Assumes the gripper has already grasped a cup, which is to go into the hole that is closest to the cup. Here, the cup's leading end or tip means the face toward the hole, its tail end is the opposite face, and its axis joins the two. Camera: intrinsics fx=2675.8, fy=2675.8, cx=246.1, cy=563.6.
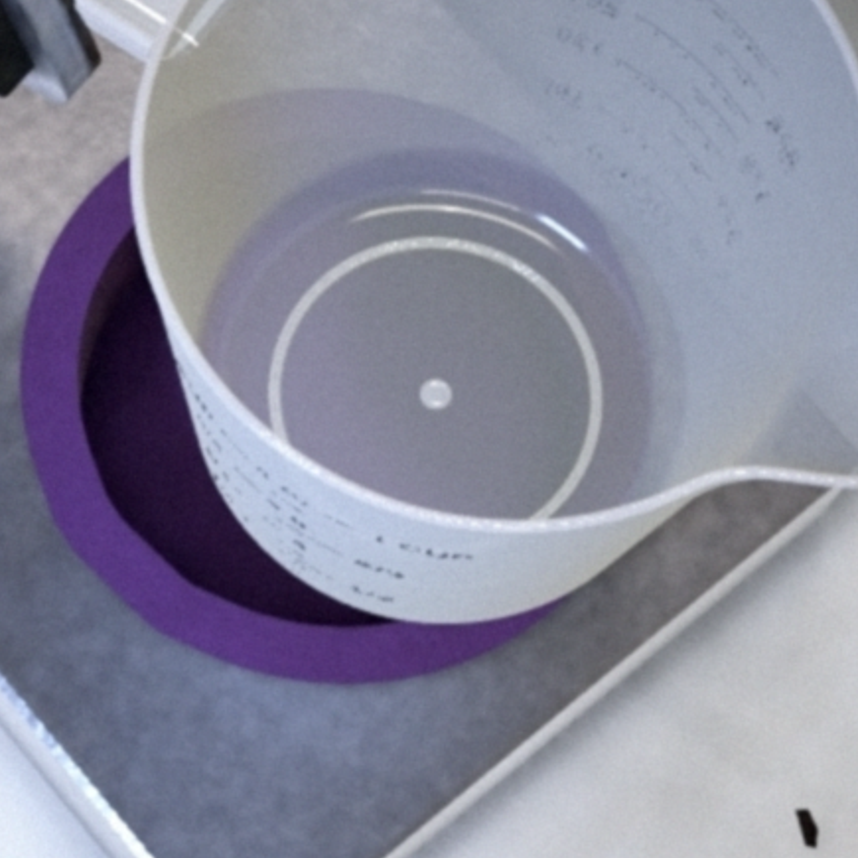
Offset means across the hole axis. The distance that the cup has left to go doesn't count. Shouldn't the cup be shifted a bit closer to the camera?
No
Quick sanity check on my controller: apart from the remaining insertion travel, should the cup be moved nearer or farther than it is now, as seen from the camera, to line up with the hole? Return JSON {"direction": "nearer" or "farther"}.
{"direction": "farther"}
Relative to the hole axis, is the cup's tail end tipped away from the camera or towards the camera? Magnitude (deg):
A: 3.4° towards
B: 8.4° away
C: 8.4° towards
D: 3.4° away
A
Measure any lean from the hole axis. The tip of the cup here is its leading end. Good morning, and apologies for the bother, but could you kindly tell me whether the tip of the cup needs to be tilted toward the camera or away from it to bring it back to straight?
Toward
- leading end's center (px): (435, 396)
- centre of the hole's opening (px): (337, 374)
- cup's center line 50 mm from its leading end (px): (473, 275)
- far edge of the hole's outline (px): (403, 144)
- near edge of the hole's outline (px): (267, 618)
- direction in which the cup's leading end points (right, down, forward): [-0.02, 0.23, 0.97]
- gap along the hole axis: 6 mm
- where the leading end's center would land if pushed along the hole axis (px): (430, 410)
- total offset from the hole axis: 14 mm
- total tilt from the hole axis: 3.5°
